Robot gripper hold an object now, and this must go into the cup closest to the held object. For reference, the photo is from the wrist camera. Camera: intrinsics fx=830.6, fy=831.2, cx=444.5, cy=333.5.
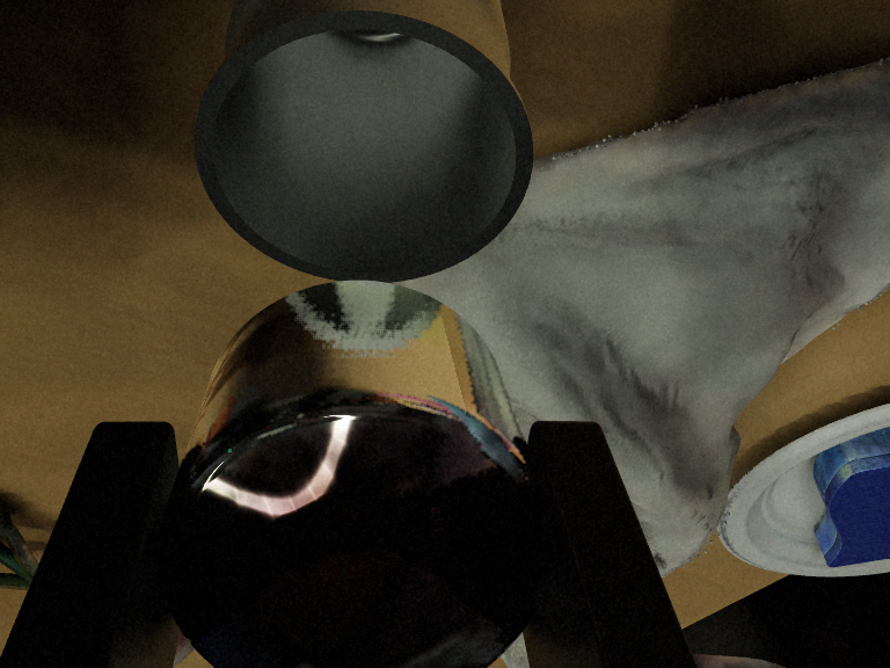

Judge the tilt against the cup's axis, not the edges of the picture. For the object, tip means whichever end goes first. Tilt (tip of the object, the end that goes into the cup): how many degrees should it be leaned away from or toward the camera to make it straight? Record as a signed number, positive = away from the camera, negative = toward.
-26.9°
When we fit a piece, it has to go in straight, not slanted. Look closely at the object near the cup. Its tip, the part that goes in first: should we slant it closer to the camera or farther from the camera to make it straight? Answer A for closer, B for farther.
A
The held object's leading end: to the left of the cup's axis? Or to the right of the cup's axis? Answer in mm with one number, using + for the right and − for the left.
0.2
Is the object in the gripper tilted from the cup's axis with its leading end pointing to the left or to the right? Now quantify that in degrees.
0.9° left
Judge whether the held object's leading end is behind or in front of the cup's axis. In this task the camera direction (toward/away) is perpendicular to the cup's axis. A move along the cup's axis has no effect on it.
in front
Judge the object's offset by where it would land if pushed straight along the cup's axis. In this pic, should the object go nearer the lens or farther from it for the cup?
Farther
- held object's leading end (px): (358, 418)
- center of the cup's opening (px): (366, 166)
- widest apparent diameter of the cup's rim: 303 px
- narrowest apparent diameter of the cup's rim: 241 px
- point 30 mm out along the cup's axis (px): (361, 293)
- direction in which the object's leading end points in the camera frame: [-0.09, -0.39, 0.92]
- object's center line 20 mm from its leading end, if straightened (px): (353, 568)
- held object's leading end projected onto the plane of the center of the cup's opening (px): (368, 147)
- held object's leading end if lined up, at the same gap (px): (356, 436)
